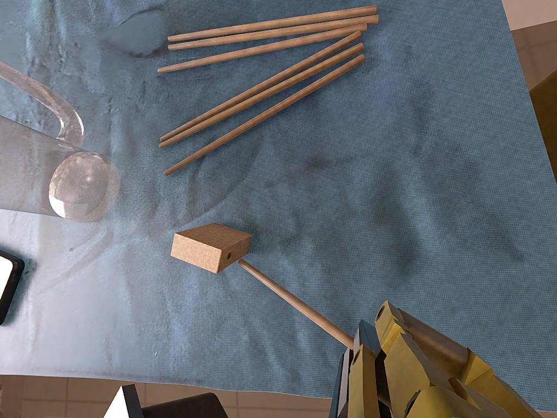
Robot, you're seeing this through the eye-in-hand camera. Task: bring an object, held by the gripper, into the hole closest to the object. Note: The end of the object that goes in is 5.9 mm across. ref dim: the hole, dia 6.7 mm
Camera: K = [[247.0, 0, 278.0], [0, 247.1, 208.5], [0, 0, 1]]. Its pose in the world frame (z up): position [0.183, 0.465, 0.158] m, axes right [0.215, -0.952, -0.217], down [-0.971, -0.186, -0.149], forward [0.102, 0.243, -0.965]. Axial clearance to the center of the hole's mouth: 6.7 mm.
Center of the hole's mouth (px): (229, 255)
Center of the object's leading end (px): (239, 260)
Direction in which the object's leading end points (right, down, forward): [-0.78, -0.42, 0.47]
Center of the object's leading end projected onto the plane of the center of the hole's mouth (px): (232, 258)
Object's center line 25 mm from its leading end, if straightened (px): (268, 271)
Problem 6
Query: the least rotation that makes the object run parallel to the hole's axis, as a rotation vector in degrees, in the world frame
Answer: [13, -1, 12]
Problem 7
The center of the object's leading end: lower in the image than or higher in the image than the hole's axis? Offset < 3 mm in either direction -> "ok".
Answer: ok
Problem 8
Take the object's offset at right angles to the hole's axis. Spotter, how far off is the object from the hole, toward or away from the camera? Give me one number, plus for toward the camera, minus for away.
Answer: -8.6 mm
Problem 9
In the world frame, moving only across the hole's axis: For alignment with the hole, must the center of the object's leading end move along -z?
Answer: No
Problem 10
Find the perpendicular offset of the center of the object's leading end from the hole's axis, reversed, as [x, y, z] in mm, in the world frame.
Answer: [2.1, -0.2, 8.4]
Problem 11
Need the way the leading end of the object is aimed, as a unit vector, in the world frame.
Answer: [0.29, 0.93, -0.22]
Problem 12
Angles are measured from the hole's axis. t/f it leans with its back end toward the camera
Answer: true
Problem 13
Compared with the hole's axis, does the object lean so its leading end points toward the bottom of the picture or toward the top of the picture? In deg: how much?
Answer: 14° up
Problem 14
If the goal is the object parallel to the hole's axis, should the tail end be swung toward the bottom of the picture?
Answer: No
